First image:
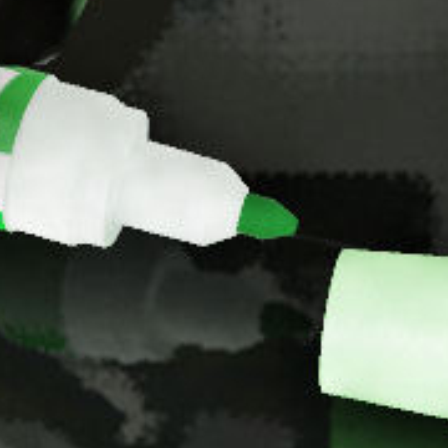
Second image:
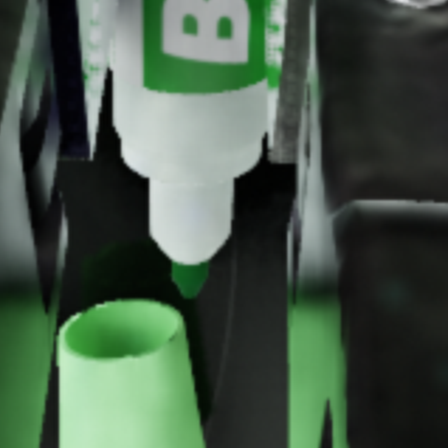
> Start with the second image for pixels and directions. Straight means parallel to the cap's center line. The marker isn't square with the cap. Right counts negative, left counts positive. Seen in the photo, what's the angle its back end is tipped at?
-4°

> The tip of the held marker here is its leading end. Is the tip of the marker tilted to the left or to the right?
The tip is tilted to the left.

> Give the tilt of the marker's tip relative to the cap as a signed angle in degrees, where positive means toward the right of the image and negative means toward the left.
-4°

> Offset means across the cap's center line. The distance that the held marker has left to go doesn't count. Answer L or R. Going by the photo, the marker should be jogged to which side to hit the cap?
L

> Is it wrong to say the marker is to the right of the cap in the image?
No

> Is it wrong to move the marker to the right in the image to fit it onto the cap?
Yes

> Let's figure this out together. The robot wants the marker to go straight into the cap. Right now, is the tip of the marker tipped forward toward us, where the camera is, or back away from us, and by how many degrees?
Back away from us, 10 degrees.

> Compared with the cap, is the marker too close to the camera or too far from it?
Too close
